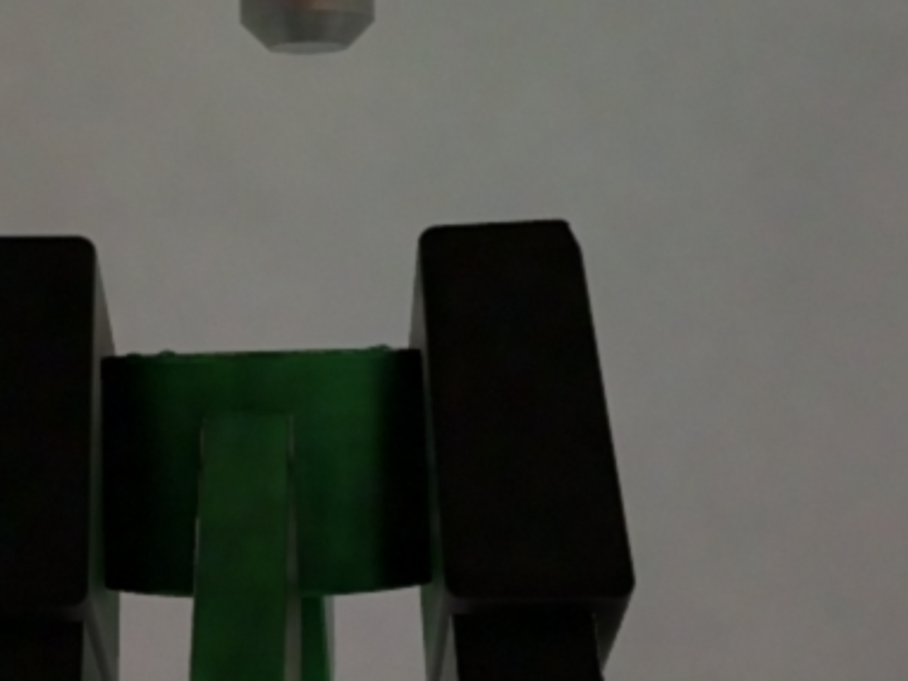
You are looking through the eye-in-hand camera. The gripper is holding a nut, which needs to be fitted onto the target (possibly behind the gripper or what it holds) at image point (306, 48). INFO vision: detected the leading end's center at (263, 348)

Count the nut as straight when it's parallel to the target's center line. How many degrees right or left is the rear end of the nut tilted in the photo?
2° right.
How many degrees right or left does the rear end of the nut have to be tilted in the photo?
2° left.
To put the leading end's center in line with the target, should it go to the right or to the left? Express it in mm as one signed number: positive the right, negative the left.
2
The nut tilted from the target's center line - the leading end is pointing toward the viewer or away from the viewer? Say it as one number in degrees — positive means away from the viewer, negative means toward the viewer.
-3
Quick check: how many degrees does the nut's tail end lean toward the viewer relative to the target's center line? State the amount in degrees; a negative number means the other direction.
-3
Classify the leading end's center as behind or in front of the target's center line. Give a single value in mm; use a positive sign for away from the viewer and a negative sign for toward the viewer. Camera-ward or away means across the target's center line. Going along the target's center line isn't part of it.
-1
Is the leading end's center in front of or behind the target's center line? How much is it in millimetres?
1 mm in front
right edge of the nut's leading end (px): (445, 343)
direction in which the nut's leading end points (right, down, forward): [-0.03, -0.99, 0.16]
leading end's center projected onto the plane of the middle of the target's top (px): (266, 46)
